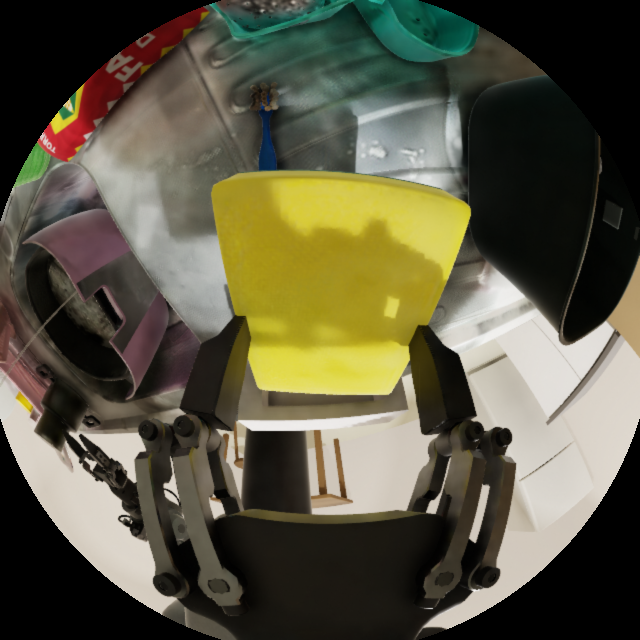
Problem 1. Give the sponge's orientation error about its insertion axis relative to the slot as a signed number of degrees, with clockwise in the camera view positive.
6°
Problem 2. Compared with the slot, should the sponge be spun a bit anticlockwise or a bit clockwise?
anticlockwise
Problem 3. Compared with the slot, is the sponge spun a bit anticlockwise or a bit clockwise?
clockwise
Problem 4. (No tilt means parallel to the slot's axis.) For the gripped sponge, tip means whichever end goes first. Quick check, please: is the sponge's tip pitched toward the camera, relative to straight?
Yes
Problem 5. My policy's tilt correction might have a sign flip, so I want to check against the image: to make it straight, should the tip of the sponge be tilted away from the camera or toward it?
The tip should be tilted away from the camera.
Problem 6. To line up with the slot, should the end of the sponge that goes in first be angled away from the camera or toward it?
away
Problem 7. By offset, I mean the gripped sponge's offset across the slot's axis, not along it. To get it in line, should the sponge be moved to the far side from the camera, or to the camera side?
To the far side from the camera, 1.9 mm.
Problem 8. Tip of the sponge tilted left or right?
Right
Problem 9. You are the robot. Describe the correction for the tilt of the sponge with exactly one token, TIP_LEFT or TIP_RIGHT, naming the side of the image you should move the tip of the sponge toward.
TIP_LEFT
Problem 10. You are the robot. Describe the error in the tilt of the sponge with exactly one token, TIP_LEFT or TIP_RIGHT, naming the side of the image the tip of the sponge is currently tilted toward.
TIP_RIGHT
